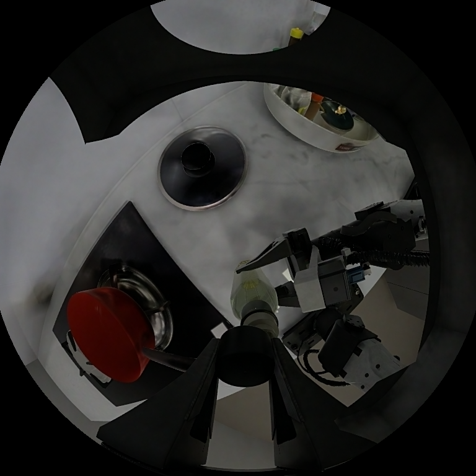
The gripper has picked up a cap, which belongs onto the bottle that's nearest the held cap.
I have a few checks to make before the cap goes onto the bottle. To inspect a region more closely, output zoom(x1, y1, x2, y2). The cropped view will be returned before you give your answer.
zoom(190, 290, 320, 420)
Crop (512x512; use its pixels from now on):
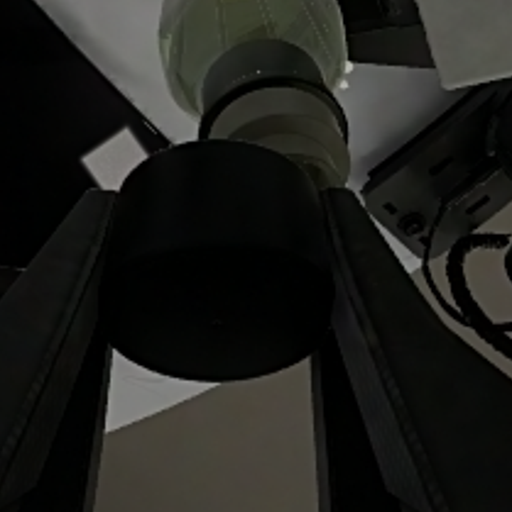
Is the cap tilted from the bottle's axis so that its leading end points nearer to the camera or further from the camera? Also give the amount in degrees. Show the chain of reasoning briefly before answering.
If it were straight, the cap would be seen about 36° from end-on
It's seen about 43° from end-on
Its tail end leans 43 - 36 = 7° further from the camera, so its leading end points nearer to the camera
Answer: 7° nearer
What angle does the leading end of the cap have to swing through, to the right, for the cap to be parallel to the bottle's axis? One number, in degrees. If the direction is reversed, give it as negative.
-1
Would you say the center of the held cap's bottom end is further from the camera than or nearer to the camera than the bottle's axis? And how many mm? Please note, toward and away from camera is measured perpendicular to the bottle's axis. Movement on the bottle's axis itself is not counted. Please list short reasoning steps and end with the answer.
Leading end at [217, 214], bottle at [286, 202]
Gap along the axis ≈ 7.9 mm
Pushed straight on, it lands at [216, 186]
Its miss has a component of 23.4 px nearer to the camera
Scale that way ≈ 4.87 px/mm
Offset = 23.4 / 4.87 = 4.8 mm
Answer: 4.8 mm nearer
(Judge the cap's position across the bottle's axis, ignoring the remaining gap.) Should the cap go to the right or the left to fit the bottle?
It should go to the right.
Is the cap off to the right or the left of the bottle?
It's off to the left.
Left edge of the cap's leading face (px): [116, 219]
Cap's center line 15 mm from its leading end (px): [217, 285]
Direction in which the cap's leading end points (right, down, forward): [0.03, -0.12, 0.99]
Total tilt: 7°
